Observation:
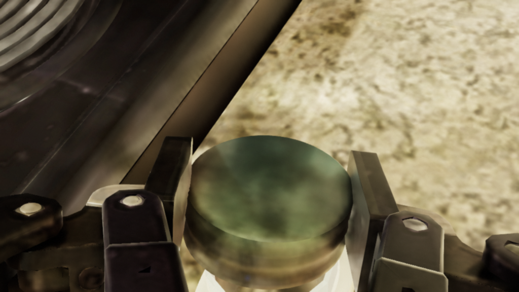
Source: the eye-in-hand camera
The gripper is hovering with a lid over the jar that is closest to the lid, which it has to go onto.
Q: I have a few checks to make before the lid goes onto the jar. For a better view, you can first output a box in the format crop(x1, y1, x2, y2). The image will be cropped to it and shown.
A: crop(160, 42, 410, 292)
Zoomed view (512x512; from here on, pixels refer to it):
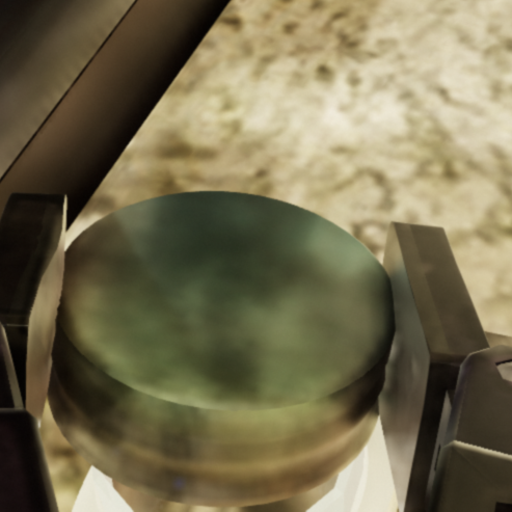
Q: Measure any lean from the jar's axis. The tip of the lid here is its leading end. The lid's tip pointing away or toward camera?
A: toward
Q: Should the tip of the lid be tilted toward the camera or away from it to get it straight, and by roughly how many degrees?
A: Away from the camera, 15°
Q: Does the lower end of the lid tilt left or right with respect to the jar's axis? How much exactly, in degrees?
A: Left, 11°
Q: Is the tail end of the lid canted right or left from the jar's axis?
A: Right
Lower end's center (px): (214, 378)
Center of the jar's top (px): (222, 422)
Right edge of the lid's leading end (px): (379, 376)
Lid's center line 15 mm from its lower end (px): (223, 289)
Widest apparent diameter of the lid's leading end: 335 px
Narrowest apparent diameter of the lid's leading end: 230 px
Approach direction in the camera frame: [0.09, 0.63, 0.77]
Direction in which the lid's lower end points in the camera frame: [-0.07, 0.82, 0.56]
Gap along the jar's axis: 11.7 mm
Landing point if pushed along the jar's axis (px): (221, 422)
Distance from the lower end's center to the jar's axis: 0.2 mm
